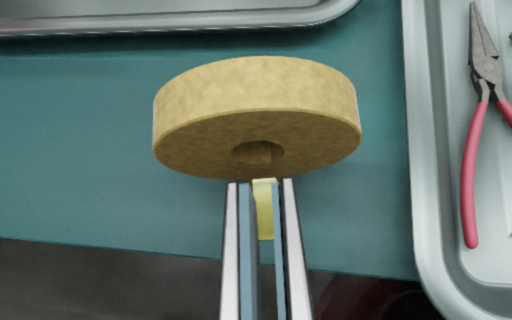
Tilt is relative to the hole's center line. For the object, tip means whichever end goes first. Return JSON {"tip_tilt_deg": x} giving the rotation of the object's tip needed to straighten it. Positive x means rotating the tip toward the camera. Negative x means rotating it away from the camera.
{"tip_tilt_deg": -6}
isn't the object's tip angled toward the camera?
yes
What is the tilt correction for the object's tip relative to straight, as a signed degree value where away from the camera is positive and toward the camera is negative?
+6°
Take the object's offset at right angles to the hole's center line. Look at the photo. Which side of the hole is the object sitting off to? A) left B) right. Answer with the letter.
B
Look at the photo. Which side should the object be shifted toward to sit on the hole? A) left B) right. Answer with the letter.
A
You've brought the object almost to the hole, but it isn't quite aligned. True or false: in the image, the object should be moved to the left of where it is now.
True
